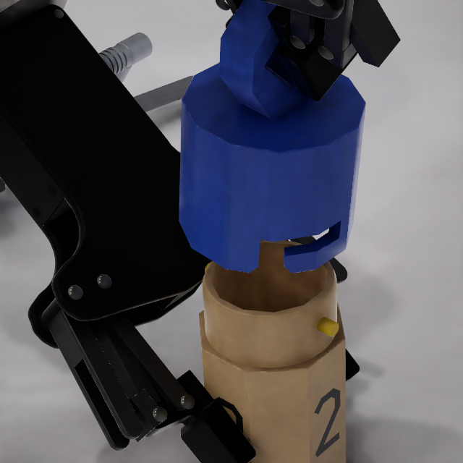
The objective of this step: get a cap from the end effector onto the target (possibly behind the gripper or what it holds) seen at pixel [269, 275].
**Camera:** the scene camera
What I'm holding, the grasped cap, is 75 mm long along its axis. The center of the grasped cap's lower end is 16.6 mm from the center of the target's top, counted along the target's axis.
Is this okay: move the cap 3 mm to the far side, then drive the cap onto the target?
Not yet. That move goes the wrong way. Swing the cap's rear end 5° left, pivoting on its bottom. Move the cap 3 mm to the near side. Then push it straight on.
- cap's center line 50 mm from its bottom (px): (275, 71)
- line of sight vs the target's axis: 53°
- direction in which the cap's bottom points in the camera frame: [-0.04, 0.80, 0.60]
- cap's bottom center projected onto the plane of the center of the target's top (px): (268, 269)
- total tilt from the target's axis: 5°
